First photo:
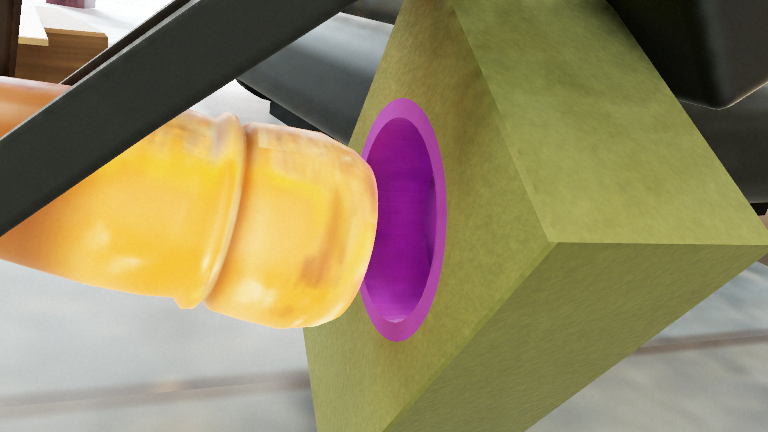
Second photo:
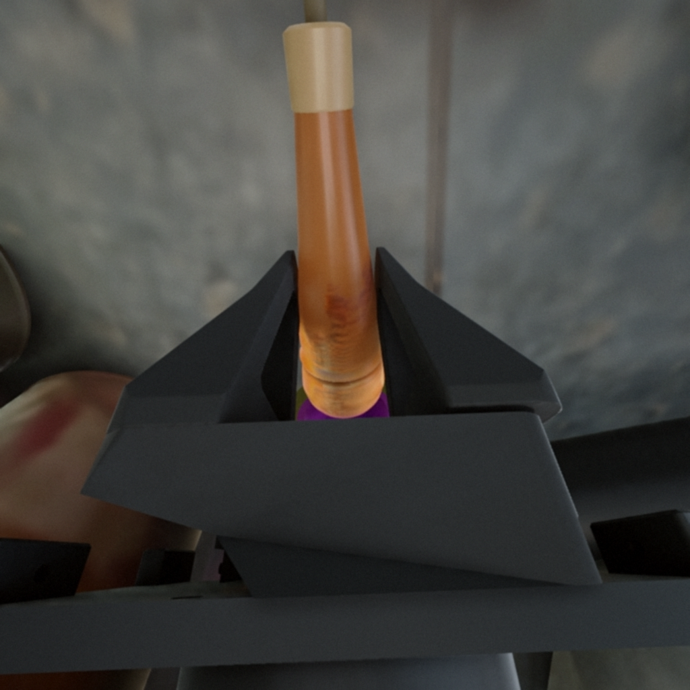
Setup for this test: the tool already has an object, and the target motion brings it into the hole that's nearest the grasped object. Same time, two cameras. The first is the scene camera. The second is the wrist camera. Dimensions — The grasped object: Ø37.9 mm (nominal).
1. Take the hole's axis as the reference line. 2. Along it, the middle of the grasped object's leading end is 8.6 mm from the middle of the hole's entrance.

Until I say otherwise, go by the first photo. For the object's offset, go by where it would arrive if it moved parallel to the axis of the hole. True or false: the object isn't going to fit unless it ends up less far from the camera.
True
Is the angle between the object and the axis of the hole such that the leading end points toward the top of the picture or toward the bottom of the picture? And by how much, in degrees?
11° down
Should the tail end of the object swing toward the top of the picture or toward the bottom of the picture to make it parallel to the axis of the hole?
Down
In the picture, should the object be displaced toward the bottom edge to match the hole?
No
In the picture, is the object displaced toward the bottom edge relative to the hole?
Yes
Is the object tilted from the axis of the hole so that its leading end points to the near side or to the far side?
Far side
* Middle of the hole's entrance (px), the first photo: [391, 219]
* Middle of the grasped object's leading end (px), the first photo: [347, 240]
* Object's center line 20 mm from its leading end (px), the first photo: [248, 218]
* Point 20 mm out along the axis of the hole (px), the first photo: [293, 216]
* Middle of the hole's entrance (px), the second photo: [346, 412]
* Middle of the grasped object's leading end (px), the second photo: [344, 392]
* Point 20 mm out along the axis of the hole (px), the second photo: [343, 379]
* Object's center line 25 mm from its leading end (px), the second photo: [341, 355]
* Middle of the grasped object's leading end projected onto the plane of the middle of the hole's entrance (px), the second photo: [345, 406]
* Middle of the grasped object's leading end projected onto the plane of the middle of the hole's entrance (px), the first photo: [387, 240]
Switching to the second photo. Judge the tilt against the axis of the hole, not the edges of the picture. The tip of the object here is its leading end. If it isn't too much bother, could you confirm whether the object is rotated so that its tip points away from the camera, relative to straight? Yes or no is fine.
Yes
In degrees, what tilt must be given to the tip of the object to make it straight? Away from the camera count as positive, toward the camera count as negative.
-11°
